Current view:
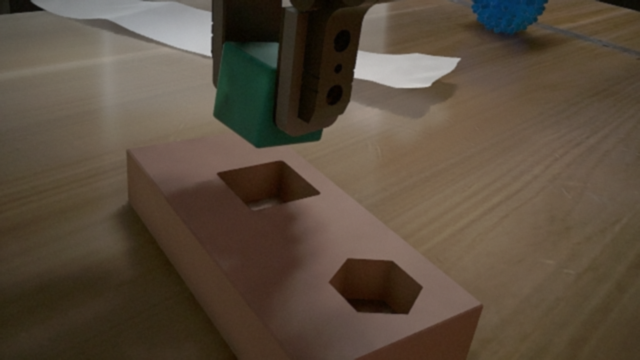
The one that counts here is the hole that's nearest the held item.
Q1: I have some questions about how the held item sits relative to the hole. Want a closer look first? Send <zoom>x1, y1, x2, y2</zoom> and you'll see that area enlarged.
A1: <zoom>130, 70, 360, 300</zoom>
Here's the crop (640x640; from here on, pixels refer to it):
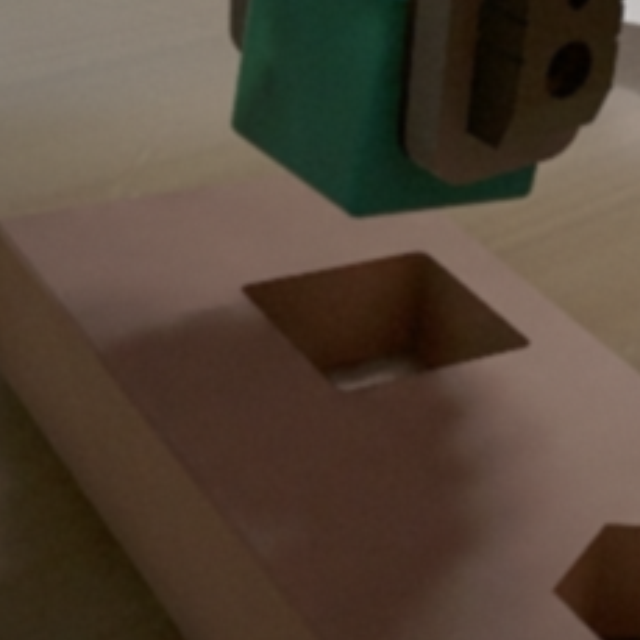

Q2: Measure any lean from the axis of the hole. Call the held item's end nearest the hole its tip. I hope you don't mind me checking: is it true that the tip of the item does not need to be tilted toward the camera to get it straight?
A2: Yes

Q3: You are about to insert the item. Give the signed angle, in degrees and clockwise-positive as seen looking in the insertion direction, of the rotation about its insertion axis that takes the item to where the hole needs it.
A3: +6°

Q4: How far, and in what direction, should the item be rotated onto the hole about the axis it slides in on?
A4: 6 degrees clockwise

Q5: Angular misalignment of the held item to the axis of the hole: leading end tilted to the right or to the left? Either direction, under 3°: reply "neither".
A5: Left

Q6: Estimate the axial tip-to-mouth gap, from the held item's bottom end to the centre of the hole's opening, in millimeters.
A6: 23 mm

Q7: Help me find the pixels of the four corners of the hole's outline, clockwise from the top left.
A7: x=236, y=286, x=423, y=249, x=535, y=345, x=338, y=392

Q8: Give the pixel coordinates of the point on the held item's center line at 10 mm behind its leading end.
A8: x=395, y=87

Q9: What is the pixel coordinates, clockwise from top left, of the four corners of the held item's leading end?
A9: x=224, y=130, x=403, y=117, x=534, y=201, x=352, y=224

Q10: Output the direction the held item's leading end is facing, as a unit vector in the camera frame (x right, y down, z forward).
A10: [-0.21, 0.88, 0.42]

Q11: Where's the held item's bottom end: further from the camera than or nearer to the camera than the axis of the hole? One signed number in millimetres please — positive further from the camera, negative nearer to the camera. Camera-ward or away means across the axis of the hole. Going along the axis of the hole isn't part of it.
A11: -4

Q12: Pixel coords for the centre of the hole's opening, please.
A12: x=384, y=315

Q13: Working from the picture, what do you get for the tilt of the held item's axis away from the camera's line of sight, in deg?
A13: 69°

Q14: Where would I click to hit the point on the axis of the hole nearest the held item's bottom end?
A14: x=399, y=152

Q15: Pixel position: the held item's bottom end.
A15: x=380, y=166

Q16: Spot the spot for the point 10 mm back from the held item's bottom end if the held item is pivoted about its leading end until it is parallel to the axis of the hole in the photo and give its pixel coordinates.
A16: x=386, y=87

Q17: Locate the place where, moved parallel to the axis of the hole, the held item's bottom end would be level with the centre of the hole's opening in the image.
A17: x=365, y=331

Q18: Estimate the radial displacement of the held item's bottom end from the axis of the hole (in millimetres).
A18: 5 mm
